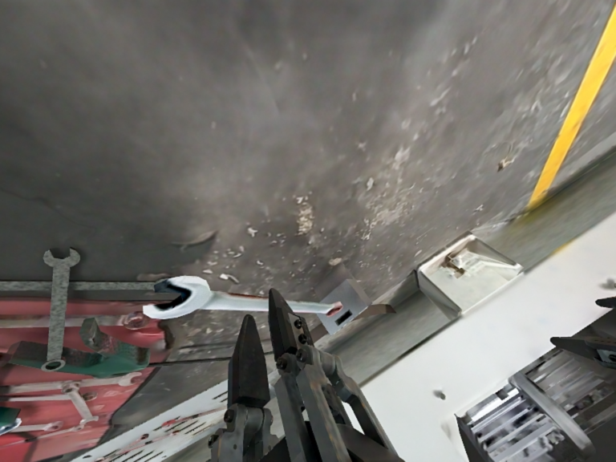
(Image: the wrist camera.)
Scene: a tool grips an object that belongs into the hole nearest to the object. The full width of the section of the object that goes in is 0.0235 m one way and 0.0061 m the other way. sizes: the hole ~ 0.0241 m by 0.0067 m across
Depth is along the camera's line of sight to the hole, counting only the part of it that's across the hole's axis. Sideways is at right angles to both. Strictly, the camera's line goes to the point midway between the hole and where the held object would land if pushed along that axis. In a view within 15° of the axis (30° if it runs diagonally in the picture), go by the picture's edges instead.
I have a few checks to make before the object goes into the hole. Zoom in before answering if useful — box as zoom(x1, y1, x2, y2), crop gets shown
zoom(280, 250, 380, 350)
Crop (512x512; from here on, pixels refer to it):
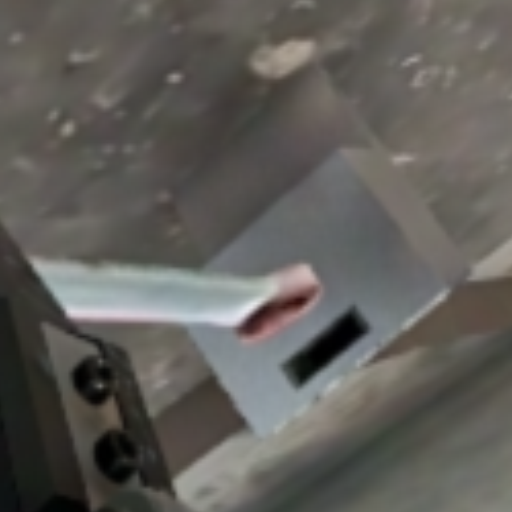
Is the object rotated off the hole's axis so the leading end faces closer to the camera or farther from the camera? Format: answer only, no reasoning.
closer
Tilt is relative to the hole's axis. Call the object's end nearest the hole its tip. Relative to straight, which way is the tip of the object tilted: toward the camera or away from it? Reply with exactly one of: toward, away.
toward
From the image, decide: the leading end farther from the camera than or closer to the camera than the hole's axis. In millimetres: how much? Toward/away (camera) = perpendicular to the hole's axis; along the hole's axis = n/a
closer, 10 mm
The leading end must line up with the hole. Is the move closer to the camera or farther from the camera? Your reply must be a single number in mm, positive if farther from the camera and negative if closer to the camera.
10
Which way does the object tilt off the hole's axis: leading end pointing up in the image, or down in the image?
down
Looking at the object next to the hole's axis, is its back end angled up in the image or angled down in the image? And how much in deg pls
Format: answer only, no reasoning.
up, 10°
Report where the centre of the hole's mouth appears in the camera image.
x=325, y=348
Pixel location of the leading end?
x=295, y=305
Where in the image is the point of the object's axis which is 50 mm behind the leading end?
x=198, y=298
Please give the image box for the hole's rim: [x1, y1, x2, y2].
[286, 311, 365, 385]
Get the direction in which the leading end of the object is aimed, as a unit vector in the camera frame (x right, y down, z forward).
[0.53, 0.31, 0.79]
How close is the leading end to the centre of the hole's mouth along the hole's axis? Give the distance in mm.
Hard to tell from this far: about 25 to 60 mm. A closer look would help.
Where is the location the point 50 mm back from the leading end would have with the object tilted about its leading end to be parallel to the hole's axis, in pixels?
x=220, y=335
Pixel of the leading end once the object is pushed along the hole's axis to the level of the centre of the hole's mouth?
x=334, y=288
